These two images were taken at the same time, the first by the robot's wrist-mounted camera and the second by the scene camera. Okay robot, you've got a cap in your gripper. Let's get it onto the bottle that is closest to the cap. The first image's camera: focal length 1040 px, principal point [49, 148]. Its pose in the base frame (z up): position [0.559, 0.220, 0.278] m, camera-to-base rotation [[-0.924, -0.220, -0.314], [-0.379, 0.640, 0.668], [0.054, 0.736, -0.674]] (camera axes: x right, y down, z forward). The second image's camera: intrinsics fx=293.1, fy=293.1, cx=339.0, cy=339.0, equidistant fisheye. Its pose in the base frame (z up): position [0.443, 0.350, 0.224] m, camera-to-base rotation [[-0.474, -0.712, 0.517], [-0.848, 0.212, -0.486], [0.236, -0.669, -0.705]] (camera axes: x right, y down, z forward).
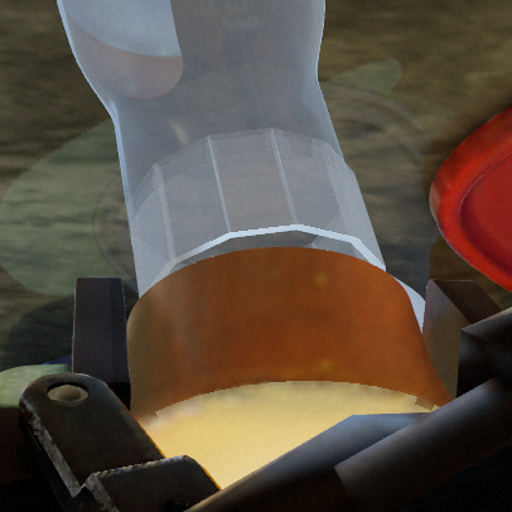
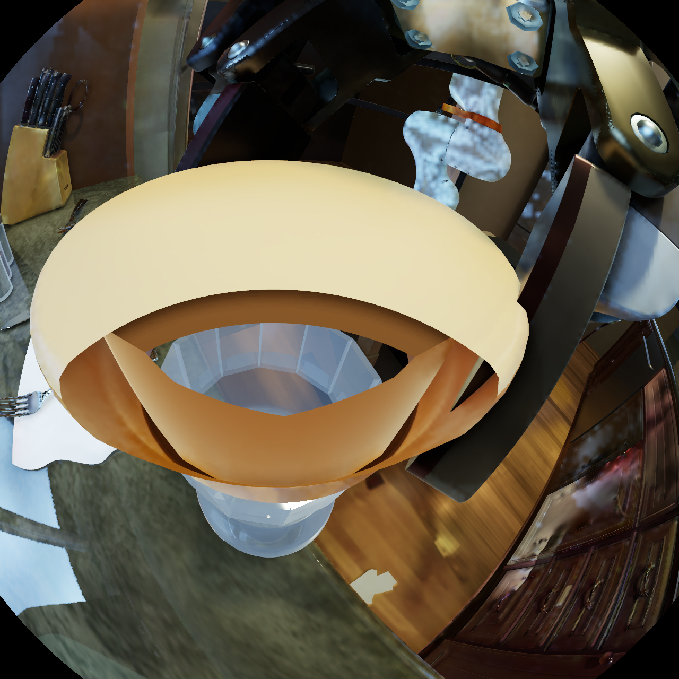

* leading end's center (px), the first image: [267, 327]
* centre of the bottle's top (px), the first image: [262, 300]
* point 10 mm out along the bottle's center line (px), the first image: [274, 352]
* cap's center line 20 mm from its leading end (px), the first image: [282, 445]
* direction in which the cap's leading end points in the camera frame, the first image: [0.03, -0.76, 0.66]
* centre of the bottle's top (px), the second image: [272, 385]
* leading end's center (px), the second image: [279, 355]
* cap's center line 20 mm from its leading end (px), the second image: [284, 235]
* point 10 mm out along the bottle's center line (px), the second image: [276, 347]
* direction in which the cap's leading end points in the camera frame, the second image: [-0.16, 0.70, 0.70]
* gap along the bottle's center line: 6.3 mm
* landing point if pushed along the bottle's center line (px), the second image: [276, 378]
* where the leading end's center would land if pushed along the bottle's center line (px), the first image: [259, 294]
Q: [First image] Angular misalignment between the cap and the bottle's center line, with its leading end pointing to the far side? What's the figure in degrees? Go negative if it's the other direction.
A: 0
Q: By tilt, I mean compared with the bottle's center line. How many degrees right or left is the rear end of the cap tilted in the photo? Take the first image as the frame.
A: 5° left.
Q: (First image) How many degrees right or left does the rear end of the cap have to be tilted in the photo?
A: 5° right.
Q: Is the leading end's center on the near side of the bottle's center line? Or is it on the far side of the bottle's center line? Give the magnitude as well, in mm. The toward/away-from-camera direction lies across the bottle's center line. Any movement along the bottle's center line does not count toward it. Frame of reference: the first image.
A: near side, 1.7 mm
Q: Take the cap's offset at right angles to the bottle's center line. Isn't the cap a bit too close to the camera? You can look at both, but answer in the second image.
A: No
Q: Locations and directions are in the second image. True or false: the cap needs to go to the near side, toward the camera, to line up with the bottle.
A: True
